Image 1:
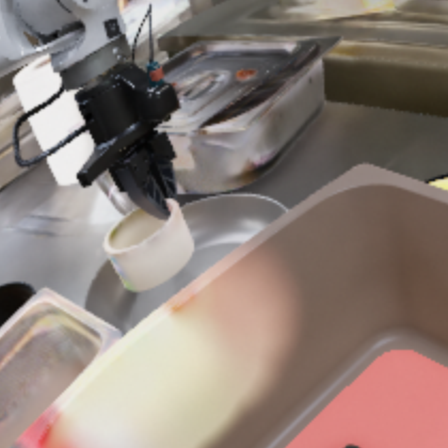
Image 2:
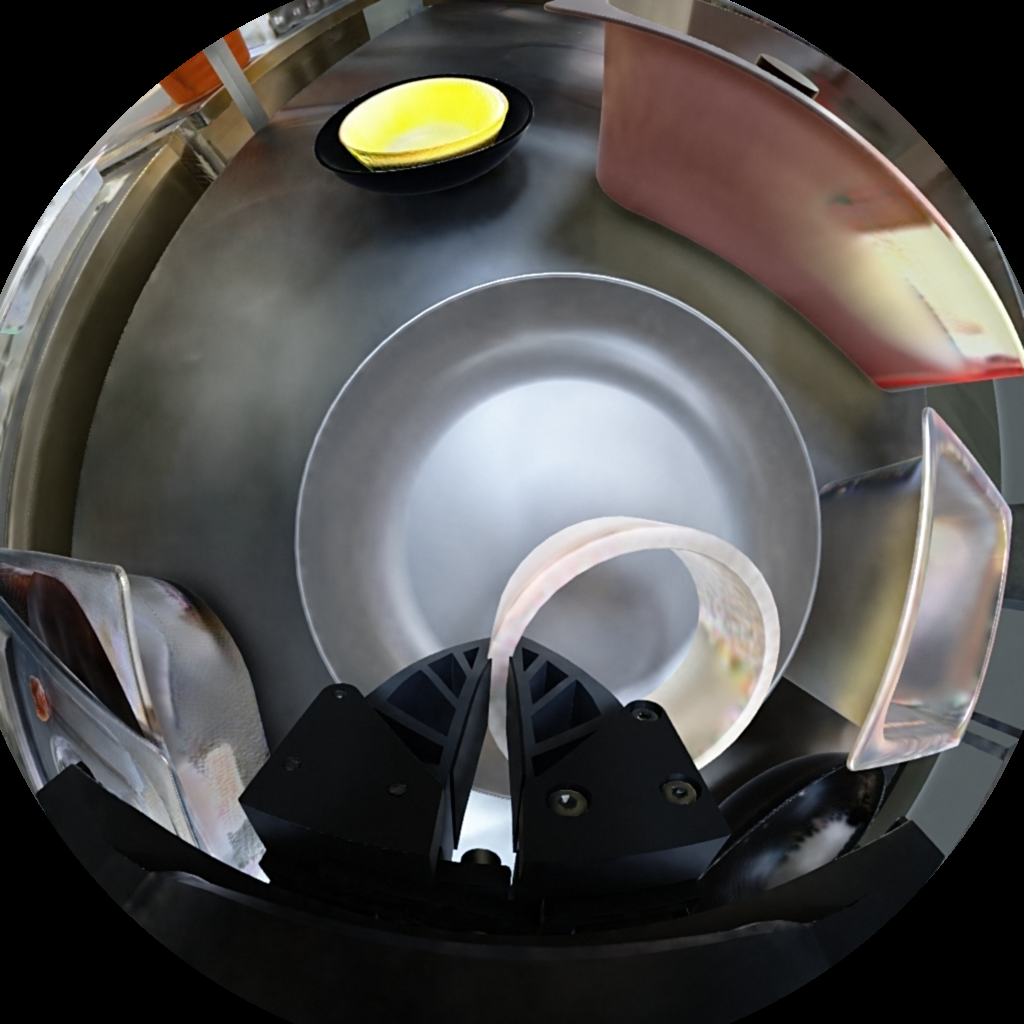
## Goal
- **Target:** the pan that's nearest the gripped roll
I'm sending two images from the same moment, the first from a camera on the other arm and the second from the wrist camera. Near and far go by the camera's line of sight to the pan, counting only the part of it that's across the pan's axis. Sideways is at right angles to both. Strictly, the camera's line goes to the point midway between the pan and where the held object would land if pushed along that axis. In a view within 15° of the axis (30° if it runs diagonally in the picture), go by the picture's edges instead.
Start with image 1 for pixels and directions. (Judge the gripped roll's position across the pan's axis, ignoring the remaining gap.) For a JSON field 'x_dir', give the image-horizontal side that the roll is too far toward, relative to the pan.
left
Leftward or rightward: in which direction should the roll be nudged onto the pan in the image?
Rightward
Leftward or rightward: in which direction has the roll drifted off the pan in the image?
Leftward
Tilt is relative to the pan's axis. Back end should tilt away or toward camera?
toward
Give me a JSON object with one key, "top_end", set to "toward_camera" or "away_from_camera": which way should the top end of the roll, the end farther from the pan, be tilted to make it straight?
{"top_end": "toward_camera"}
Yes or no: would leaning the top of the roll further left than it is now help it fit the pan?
no
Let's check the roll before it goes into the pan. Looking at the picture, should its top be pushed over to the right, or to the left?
Right
